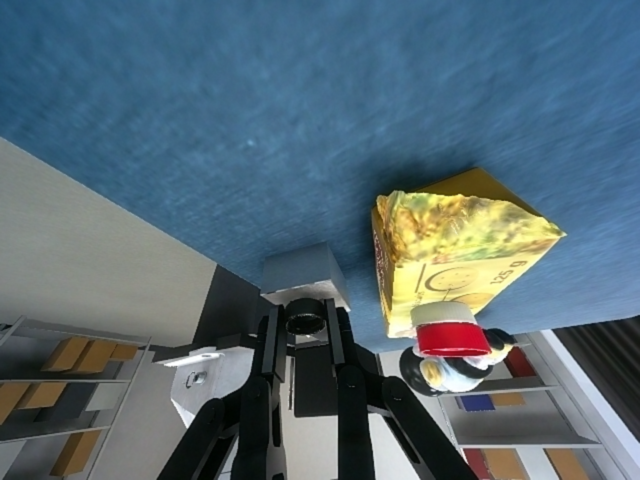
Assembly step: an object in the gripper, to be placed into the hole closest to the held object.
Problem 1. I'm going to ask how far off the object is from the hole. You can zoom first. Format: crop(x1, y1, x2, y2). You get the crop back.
crop(270, 260, 370, 360)
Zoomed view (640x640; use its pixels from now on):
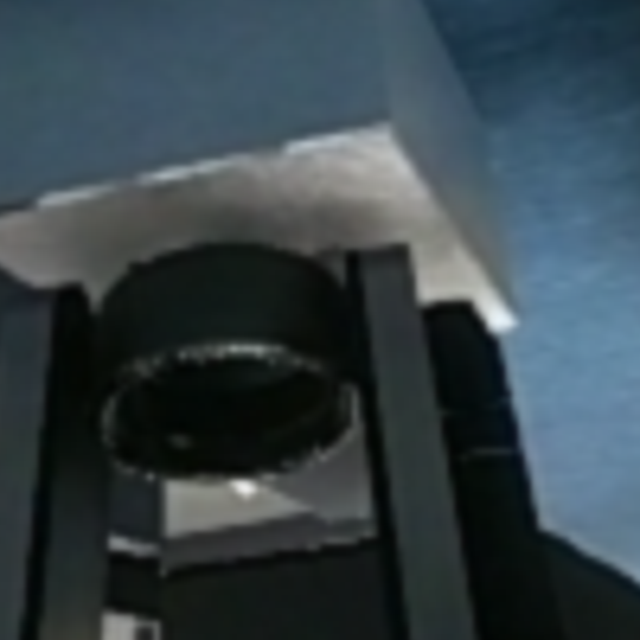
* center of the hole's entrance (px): (242,283)
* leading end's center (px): (224,309)
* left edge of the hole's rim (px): (116,289)
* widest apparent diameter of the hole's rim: 249 px
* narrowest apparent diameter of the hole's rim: 91 px
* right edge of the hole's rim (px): (365,276)
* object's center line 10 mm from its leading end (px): (226,401)
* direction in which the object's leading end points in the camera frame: [-0.08, -0.63, 0.77]
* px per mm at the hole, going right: 8.8
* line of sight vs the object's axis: 59°
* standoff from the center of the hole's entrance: 5.8 mm
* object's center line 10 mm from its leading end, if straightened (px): (226,409)
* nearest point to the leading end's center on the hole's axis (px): (243,335)
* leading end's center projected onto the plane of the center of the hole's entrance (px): (222,255)
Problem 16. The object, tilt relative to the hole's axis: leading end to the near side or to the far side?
far side
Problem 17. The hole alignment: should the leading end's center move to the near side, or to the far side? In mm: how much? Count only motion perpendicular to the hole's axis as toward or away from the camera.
8.5 mm to the far side
